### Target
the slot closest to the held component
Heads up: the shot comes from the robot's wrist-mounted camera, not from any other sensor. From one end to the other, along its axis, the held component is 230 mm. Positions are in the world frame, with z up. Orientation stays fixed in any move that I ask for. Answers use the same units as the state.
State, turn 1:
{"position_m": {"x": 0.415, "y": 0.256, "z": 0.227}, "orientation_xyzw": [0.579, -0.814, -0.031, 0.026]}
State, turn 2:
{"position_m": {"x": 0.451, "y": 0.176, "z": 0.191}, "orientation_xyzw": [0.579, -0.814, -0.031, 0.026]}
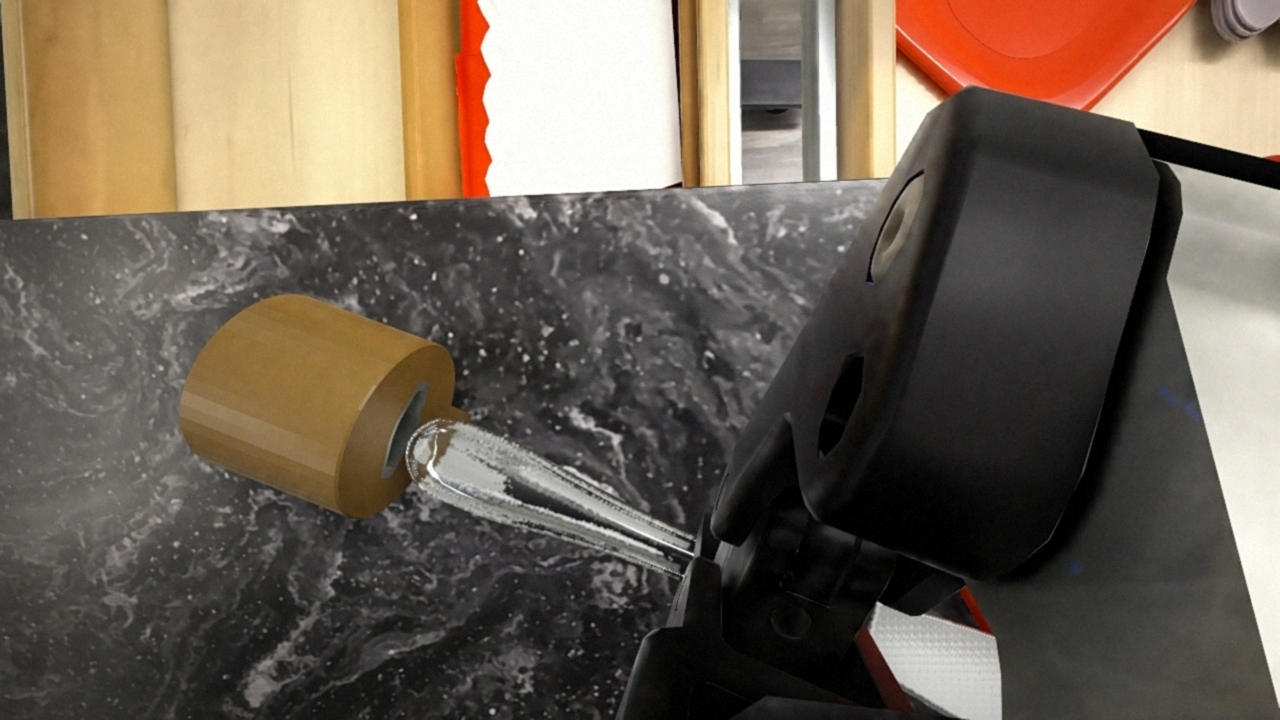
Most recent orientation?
[0.579, -0.814, -0.031, 0.026]
